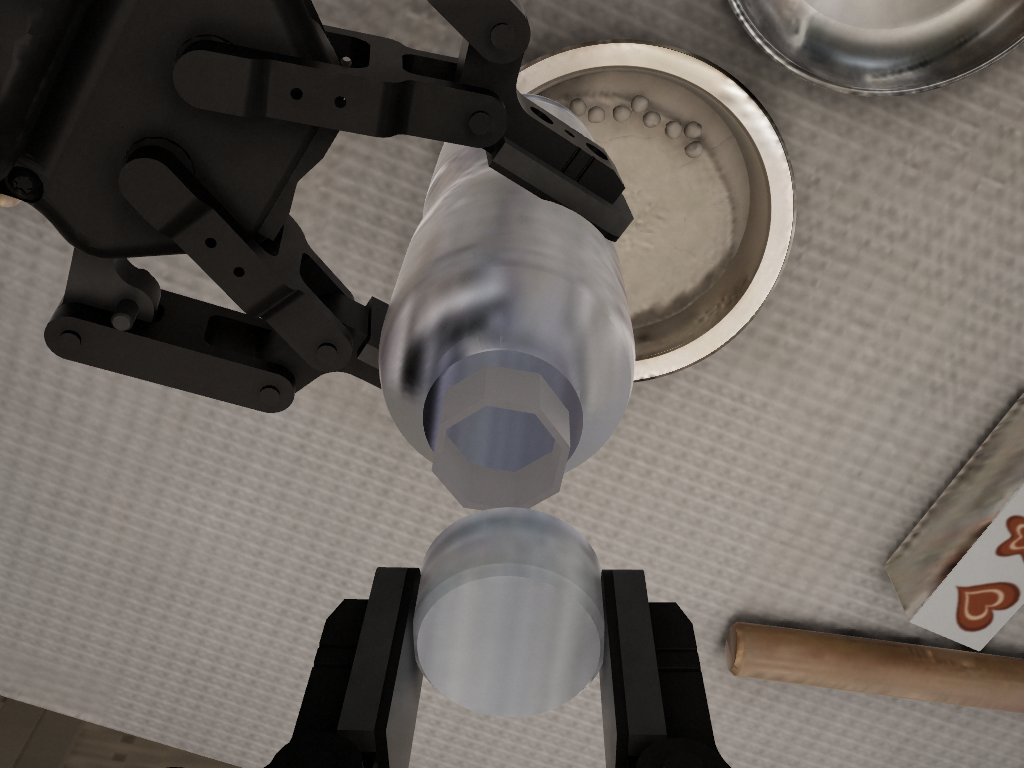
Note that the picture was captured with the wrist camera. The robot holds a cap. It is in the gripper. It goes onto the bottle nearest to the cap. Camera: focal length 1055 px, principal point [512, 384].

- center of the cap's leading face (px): [511, 582]
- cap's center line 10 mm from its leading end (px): [509, 621]
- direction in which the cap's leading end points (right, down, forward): [0.03, -0.47, 0.88]
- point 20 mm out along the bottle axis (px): [494, 523]
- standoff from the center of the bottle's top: 20.8 mm
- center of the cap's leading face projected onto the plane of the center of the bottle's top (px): [514, 512]
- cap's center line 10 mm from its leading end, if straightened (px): [509, 622]

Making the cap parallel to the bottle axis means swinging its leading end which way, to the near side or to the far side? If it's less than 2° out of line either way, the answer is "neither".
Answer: neither

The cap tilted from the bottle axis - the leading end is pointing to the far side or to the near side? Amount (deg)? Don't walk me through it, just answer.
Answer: 1° to the far side

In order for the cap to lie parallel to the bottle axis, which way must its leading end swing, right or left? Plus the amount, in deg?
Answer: 0°

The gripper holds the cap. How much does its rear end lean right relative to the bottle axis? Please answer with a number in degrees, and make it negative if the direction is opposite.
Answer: 0

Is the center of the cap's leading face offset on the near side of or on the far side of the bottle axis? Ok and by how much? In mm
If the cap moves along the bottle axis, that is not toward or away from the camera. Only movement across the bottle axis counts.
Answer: 11.6 mm to the far side
